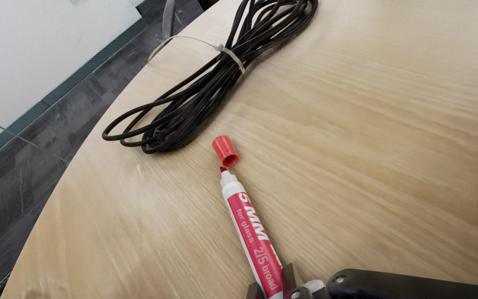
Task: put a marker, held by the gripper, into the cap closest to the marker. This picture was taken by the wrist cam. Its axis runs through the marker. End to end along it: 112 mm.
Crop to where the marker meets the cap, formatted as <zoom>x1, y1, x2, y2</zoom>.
<zoom>160, 130, 260, 230</zoom>
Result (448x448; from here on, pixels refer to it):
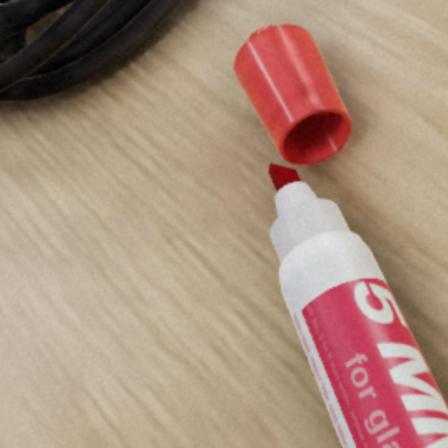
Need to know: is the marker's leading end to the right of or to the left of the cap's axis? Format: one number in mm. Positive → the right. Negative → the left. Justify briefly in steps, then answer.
Leading end at (275, 166), cap at (315, 138)
Gap along the axis ≈ 6.4 mm
Pushed straight in, it lands at (264, 141)
Its miss has a component of 48.1 px to the left
Scale that way ≈ 5.36 px/mm
Offset = 48.1 / 5.36 = 9.0 mm
So: -9.0
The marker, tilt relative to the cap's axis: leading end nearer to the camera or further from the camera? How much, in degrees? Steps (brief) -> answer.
Leading end at (275, 166)
50 mm back along its center line: (385, 416)
If it were straight, that would be at (385, 405)
The difference has a component of 10.4 px further from the camera
At about 2.84 px/mm, that's 10.4 / 2.84 = 3.7 mm
Its tail end leans asin(3.7 / 50) = 4° that way, so its leading end points nearer to the camera
So: 4 degrees nearer
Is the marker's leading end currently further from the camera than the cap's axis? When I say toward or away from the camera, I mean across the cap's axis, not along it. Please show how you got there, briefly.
Leading end at (275, 166), cap at (315, 138)
Gap along the axis ≈ 6.4 mm
Pushed straight in, it lands at (264, 141)
Its miss has a component of 19.9 px nearer to the camera
Scale that way ≈ 3.4 px/mm
Offset = 19.9 / 3.4 = 5.9 mm
So: No
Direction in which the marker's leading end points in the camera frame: [-0.38, -0.71, 0.59]
